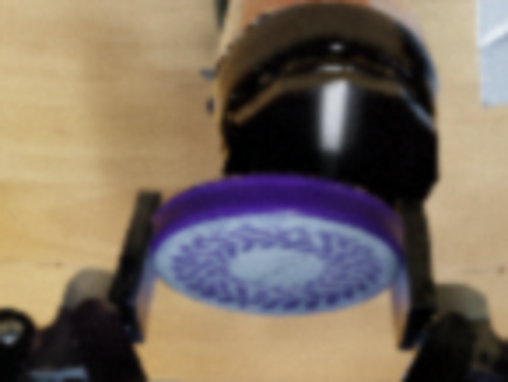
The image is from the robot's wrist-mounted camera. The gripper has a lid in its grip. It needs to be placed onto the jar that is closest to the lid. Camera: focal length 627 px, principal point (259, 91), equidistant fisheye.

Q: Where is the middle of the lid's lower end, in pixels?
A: (277, 241)
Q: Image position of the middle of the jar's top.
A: (332, 175)
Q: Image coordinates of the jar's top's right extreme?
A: (440, 171)
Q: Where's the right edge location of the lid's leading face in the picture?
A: (403, 239)
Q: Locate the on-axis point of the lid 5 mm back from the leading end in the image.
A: (276, 258)
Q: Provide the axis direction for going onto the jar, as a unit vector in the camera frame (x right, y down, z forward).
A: [0.04, -0.55, 0.84]
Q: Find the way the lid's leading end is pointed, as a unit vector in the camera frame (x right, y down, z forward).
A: [0.04, -0.76, 0.65]
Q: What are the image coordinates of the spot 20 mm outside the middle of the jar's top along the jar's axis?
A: (335, 228)
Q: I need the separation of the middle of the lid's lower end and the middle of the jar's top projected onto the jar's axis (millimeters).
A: 16 mm
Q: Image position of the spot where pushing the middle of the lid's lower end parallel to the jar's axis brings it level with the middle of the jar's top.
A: (278, 201)
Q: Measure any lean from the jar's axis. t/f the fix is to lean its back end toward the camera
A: true
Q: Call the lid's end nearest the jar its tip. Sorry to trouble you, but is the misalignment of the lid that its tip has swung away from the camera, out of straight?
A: No
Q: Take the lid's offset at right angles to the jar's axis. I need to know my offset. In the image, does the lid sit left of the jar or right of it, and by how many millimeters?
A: Left of it, 15 mm
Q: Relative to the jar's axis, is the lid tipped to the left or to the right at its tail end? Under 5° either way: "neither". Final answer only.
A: neither
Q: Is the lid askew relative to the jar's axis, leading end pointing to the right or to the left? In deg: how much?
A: right, 1°
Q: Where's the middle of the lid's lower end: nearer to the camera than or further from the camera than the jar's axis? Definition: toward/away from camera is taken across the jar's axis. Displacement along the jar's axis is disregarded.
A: further
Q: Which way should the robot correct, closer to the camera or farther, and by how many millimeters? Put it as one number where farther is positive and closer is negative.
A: -9 mm
